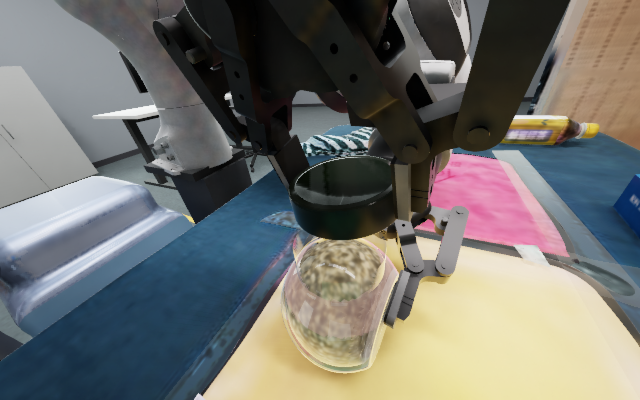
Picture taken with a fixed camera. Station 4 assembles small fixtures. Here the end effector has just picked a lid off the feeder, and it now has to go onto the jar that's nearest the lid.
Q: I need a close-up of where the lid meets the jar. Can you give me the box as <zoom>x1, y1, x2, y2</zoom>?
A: <zoom>250, 130, 430, 310</zoom>
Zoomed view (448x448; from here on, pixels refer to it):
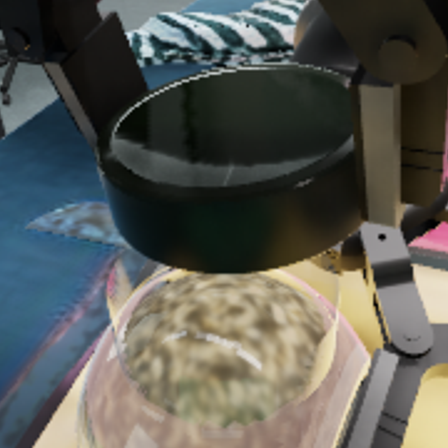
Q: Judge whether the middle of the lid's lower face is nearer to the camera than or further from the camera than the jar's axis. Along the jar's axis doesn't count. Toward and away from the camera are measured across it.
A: Further
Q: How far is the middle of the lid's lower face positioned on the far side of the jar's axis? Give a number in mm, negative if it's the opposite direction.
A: 8
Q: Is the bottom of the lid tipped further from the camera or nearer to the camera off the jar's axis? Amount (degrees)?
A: 0 degrees
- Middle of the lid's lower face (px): (239, 182)
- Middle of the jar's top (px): (222, 307)
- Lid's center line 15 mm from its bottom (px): (232, 129)
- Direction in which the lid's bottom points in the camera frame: [0.19, 0.83, 0.53]
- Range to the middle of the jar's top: 14.5 cm
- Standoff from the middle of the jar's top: 35 mm
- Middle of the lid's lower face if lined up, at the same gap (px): (217, 202)
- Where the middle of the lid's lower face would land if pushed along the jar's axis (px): (241, 285)
